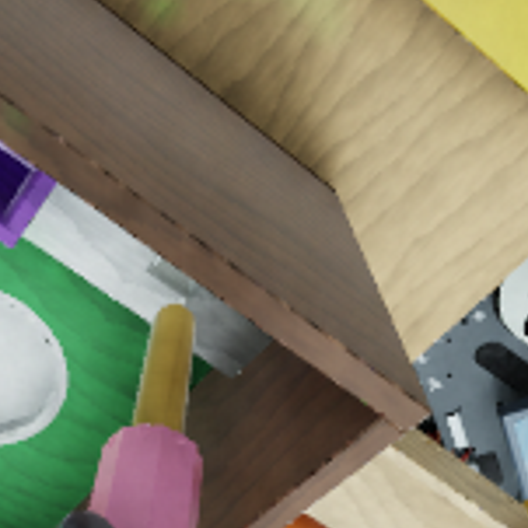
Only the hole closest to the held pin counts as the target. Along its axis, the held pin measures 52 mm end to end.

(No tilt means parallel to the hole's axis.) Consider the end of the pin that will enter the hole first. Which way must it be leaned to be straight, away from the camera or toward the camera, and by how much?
Away from the camera, 8°

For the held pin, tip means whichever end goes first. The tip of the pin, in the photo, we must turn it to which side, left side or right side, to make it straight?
left

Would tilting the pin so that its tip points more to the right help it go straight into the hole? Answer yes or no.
no

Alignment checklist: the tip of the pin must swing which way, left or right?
left

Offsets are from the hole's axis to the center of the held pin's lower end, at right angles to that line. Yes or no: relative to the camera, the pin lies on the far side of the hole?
Yes

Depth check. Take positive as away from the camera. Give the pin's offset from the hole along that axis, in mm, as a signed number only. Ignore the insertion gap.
+2
